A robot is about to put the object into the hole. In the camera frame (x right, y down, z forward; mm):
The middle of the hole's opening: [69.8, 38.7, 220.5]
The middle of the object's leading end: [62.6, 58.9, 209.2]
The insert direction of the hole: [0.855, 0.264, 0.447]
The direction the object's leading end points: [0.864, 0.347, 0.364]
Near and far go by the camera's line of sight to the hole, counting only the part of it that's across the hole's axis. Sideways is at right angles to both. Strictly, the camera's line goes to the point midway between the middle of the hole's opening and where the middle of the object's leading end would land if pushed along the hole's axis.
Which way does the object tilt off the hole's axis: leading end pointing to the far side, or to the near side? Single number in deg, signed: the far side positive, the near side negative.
-4

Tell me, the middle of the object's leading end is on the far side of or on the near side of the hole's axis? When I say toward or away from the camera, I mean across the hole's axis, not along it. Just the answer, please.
near side

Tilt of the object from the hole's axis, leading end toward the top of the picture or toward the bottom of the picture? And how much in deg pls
down, 5°

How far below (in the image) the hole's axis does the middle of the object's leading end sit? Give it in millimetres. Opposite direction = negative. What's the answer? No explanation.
22.7
